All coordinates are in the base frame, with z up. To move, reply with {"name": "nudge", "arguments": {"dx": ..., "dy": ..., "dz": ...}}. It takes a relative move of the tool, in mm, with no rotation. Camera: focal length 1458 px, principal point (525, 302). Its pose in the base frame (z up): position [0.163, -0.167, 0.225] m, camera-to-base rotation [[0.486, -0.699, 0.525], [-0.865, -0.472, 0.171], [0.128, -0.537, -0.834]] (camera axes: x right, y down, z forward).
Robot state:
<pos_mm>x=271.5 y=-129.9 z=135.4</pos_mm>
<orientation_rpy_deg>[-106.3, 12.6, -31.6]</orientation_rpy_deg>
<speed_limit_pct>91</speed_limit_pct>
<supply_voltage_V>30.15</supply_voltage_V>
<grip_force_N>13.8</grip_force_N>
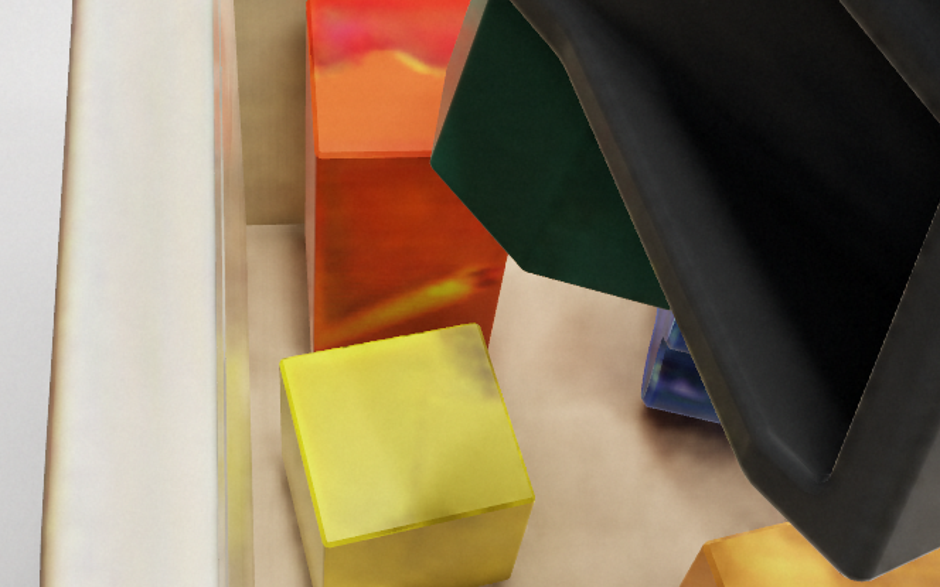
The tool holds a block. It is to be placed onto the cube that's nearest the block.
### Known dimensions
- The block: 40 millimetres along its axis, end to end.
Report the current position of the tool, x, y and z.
x=271.5 y=-129.9 z=135.4
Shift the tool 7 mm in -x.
{"name": "nudge", "arguments": {"dx": -7.0, "dy": 0.0, "dz": 0.0}}
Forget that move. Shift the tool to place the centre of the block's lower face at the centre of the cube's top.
{"name": "nudge", "arguments": {"dx": -9.9, "dy": 14.6, "dz": -59.3}}
